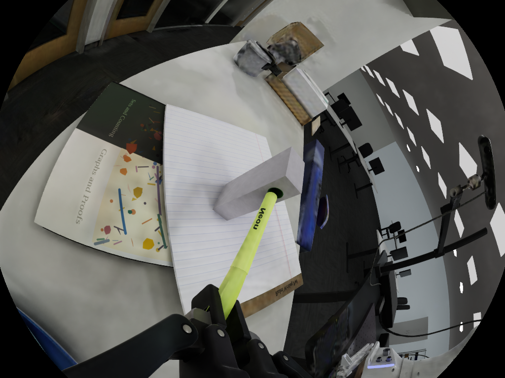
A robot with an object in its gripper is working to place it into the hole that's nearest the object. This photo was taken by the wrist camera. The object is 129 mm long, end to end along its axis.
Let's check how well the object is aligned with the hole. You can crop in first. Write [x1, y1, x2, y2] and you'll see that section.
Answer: [230, 140, 330, 240]
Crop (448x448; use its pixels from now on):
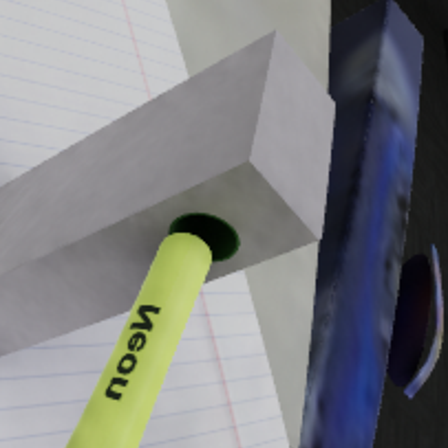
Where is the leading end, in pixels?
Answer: (189, 247)
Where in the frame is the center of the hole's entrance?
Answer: (204, 238)
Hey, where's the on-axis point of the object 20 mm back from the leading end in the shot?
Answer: (157, 319)
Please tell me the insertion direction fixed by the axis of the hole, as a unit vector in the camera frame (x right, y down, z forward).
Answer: [0.27, -0.70, 0.66]
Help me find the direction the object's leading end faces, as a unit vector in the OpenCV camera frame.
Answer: [0.37, -0.66, 0.65]
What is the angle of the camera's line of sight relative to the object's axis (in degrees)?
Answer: 48
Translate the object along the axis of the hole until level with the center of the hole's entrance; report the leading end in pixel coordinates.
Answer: (191, 239)
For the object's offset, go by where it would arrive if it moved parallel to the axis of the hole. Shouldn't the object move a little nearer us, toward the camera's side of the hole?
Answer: Yes
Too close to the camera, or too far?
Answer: Too far.
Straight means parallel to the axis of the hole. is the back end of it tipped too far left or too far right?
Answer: left
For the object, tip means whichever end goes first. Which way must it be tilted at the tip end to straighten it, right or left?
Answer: left
